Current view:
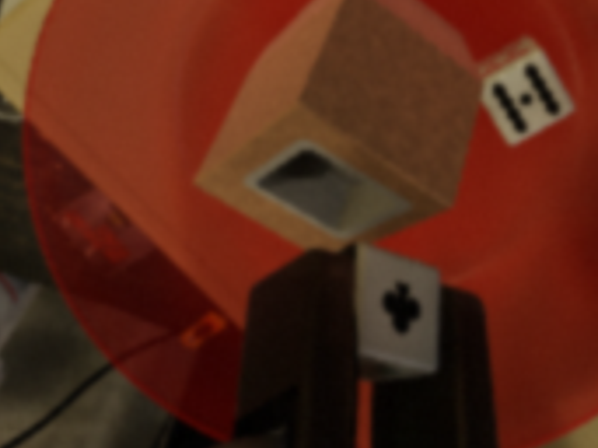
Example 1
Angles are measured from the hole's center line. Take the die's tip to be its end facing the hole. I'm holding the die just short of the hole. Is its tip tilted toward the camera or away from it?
Toward the camera.
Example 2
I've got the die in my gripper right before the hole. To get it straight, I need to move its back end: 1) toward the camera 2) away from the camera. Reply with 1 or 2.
1
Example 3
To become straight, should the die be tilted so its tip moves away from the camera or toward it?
It should be tilted so its tip moves away from the camera.
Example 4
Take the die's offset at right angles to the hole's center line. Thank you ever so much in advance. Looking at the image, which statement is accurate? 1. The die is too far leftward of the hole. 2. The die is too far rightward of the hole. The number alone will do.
2
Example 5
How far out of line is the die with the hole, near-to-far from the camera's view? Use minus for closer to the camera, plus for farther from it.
+2.3 mm
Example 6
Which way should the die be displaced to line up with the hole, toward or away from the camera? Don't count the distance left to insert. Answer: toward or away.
toward
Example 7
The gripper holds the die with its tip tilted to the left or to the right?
The tip is tilted to the left.
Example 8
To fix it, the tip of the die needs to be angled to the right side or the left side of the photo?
It needs to be angled to the right side.
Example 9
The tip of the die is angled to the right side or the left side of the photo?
It is angled to the left side.
